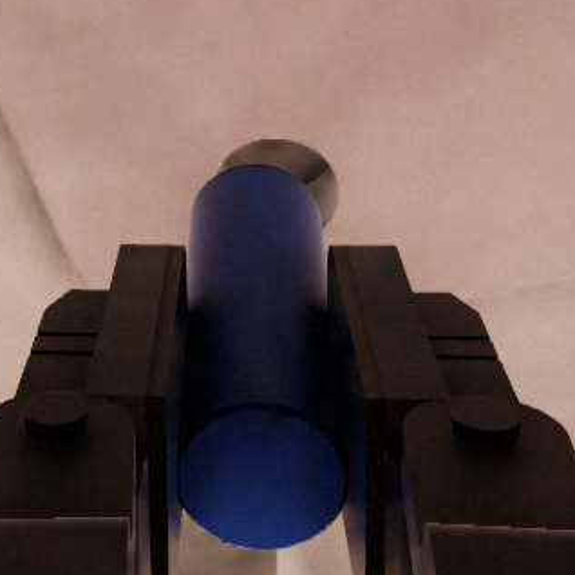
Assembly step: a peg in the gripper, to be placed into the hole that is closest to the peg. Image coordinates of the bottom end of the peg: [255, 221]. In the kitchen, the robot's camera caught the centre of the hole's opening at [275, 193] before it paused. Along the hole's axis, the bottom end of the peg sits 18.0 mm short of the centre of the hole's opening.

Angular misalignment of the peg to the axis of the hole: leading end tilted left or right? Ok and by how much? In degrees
1.2° left

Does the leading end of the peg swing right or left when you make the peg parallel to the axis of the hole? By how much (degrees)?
1.2° right

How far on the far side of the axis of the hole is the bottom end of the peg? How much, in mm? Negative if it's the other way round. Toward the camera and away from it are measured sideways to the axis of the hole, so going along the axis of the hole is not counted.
-8

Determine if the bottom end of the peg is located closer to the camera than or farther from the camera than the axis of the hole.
closer

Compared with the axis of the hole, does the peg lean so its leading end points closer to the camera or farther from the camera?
farther

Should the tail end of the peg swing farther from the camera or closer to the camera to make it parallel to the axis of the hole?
farther
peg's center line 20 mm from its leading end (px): [257, 308]
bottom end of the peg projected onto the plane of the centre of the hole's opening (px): [256, 143]
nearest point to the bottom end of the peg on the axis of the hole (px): [275, 274]
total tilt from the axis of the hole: 6.7°
